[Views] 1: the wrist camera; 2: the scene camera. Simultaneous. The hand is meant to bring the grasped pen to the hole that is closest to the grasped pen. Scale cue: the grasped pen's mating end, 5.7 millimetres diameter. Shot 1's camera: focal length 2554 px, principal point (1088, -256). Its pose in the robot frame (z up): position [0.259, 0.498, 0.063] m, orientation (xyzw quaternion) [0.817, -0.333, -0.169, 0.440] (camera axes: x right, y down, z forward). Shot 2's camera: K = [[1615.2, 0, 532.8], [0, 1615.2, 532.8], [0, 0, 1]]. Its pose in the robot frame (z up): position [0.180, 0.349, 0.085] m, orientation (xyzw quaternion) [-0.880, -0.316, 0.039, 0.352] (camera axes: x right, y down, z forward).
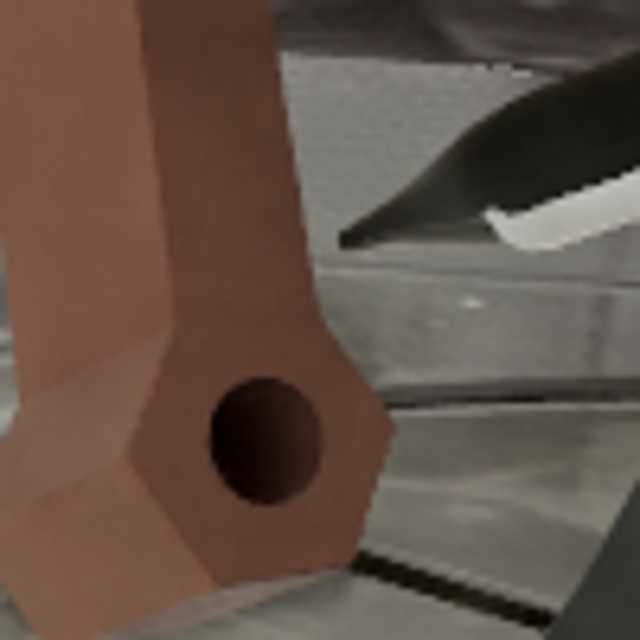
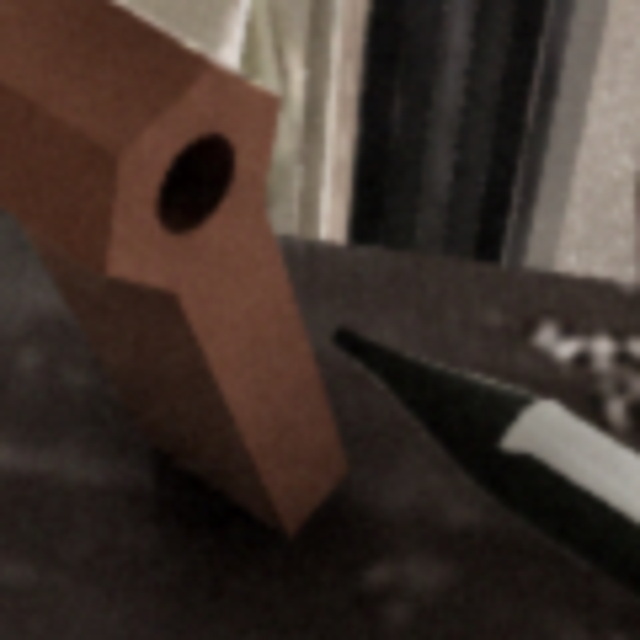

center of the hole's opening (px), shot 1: (267, 440)
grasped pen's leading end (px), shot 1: (349, 240)
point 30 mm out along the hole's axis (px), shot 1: (552, 313)
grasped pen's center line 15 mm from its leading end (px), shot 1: (498, 184)
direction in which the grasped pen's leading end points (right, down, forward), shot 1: [-0.75, 0.33, 0.57]
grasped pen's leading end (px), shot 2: (339, 335)
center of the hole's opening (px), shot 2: (196, 184)
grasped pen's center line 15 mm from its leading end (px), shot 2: (491, 432)
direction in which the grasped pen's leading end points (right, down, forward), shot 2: [-0.78, -0.51, 0.36]
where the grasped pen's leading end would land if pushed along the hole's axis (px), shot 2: (224, 261)
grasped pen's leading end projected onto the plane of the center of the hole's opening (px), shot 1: (247, 292)
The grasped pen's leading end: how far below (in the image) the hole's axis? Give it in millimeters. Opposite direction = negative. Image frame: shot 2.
4
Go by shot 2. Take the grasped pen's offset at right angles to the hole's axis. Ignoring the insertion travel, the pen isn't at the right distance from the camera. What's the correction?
Bring it closer to the camera.
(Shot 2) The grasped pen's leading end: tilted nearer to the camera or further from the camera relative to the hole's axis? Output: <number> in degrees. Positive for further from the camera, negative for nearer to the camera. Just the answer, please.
4
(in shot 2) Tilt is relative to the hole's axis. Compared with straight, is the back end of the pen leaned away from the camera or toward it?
Toward the camera
